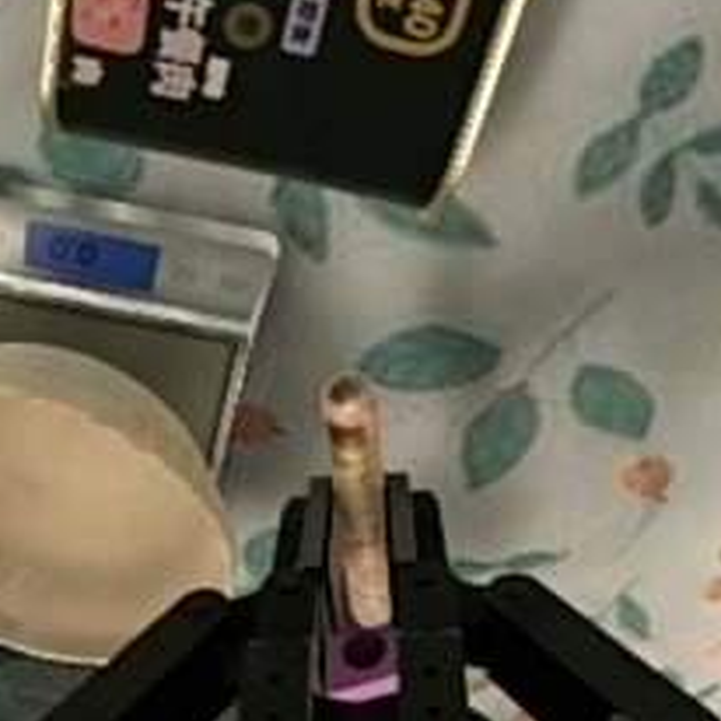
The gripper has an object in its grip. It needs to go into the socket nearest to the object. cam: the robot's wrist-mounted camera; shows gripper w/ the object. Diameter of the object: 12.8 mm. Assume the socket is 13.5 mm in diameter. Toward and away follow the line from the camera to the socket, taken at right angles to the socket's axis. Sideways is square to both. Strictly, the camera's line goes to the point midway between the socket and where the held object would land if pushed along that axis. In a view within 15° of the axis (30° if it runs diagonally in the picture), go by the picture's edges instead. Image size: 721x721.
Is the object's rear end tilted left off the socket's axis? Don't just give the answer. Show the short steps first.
Leading end at (373,614)
50 mm back along its center line: (360,496)
If it were straight, that would be at (327,505)
The difference has a component of 33.9 px right
At about 3.98 px/mm, that's 33.9 / 3.98 = 8.5 mm
Its rear end leans asin(8.5 / 50) = 10° that way, so its leading end points left
=> no
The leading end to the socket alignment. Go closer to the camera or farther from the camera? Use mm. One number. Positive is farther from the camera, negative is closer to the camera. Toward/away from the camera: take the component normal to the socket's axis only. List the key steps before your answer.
Leading end at (373,614), socket at (364,651)
Gap along the axis ≈ 9.0 mm
Pushed straight in, it lands at (380,630)
Its miss has a component of 12.5 px farther from the camera
Scale that way ≈ 2.68 px/mm
Offset = 12.5 / 2.68 = 4.7 mm
=> -4.7
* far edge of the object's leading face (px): (367,600)
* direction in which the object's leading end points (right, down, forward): [0.05, 0.83, 0.56]
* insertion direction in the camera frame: [0.22, 0.79, 0.58]
